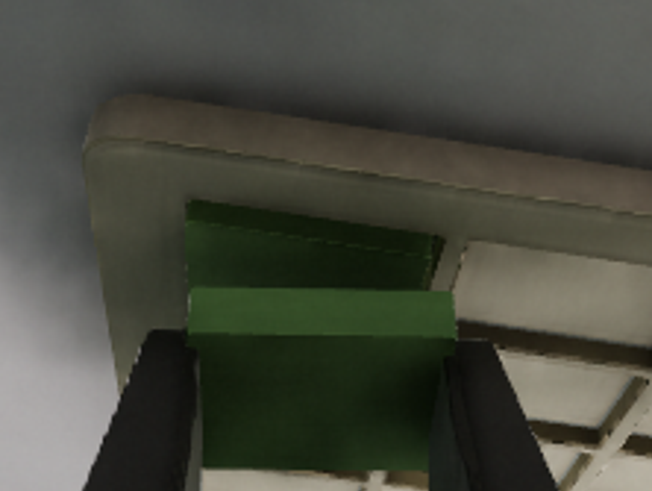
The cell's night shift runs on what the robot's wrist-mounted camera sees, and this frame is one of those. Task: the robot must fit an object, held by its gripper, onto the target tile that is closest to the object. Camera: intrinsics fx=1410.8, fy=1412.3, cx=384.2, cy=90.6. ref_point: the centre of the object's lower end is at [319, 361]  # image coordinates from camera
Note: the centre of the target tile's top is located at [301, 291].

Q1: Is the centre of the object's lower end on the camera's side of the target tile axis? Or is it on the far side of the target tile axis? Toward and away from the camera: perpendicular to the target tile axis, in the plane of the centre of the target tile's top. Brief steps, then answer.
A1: Leading end at [319, 361], target tile at [301, 291]
Gap along the axis ≈ 9.7 mm
Pushed straight on, it lands at [332, 275]
Its miss has a component of 21.3 px towards the camera
Scale that way ≈ 3.98 px/mm
Offset = 21.3 / 3.98 = 5.4 mm
Answer: Camera's side

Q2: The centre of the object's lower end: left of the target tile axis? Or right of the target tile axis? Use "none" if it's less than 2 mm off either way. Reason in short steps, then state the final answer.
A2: Leading end at [319, 361], target tile at [301, 291]
Gap along the axis ≈ 9.7 mm
Pushed straight on, it lands at [332, 275]
Its miss has a component of 28.3 px right
Scale that way ≈ 9.4 px/mm
Offset = 28.3 / 9.4 = 3.0 mm
Answer: Right

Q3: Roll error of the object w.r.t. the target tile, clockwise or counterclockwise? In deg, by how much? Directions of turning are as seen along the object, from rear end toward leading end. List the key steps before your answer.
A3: Across its leading end, its midline runs from [195, 359] to [443, 363]
Matched to the target tile, that would run from [194, 355] to [442, 366]
So it's rolled about 3° counterclockwise
Answer: Counterclockwise, 3°

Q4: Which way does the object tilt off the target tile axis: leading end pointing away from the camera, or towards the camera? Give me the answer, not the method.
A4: Away
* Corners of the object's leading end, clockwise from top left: [189, 285], [454, 289], [433, 427], [199, 425]
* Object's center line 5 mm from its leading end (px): [319, 404]
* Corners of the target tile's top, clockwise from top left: [182, 220], [432, 258], [404, 353], [187, 321]
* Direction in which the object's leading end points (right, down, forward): [-0.02, -0.72, 0.69]
